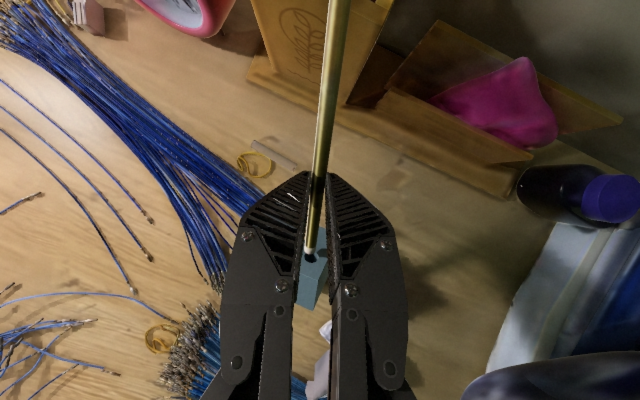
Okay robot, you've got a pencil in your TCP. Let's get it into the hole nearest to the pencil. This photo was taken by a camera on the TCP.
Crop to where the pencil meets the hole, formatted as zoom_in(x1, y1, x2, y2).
zoom_in(260, 190, 360, 290)
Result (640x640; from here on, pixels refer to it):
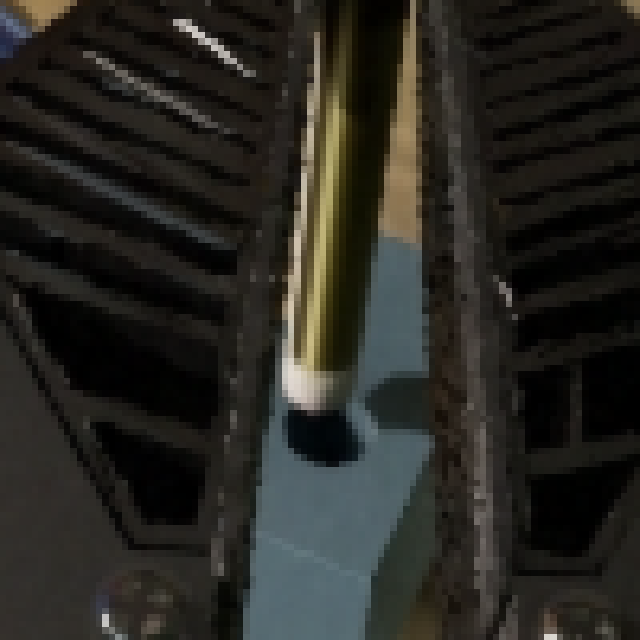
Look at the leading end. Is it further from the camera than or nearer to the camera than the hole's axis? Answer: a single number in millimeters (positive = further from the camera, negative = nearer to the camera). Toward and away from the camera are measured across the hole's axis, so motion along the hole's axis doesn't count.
1.7
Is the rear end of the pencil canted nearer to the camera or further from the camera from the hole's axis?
further
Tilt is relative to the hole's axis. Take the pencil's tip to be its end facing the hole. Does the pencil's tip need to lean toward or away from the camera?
It needs to lean away from the camera.
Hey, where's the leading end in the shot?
(319, 387)
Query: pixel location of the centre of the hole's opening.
(328, 428)
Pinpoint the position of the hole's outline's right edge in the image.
(374, 433)
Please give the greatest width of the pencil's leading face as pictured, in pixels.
73 px
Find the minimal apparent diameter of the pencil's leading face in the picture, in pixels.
55 px
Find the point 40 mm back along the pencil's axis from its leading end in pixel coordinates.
(352, 117)
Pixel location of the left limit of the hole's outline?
(283, 422)
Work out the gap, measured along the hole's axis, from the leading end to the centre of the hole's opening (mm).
5.0 mm
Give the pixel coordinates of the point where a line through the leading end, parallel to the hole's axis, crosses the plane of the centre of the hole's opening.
(316, 414)
